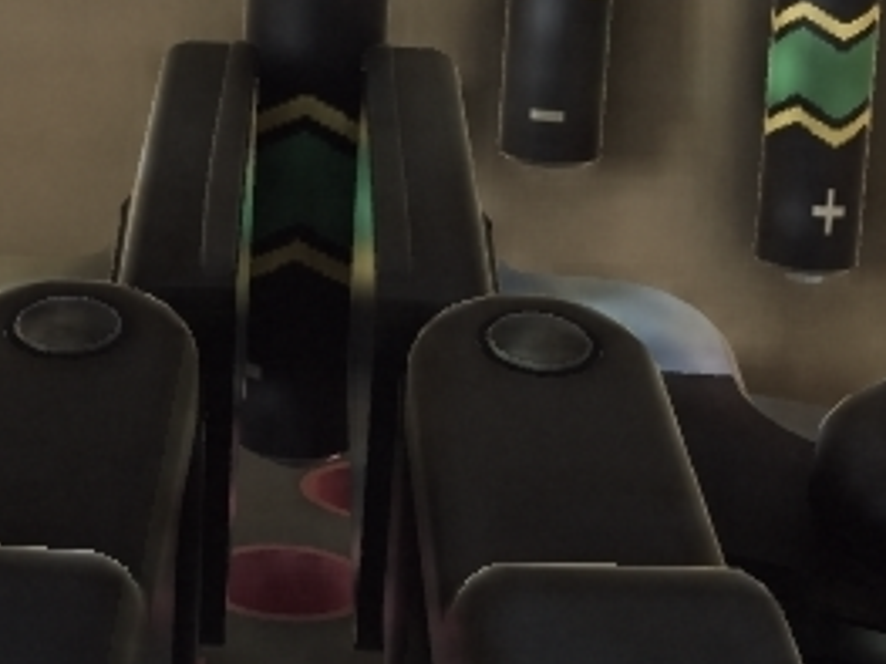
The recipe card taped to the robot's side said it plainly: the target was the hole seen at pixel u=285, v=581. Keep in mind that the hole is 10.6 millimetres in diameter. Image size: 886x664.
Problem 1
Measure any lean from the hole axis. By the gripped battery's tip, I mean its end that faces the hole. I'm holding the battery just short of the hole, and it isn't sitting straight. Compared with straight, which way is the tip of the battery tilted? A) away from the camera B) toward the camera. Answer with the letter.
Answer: A
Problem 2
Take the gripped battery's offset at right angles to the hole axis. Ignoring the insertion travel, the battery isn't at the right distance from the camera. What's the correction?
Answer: Bring it closer to the camera.
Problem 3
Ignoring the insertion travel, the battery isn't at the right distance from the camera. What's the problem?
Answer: It's too far from the camera.
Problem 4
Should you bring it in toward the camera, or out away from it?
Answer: In toward the camera
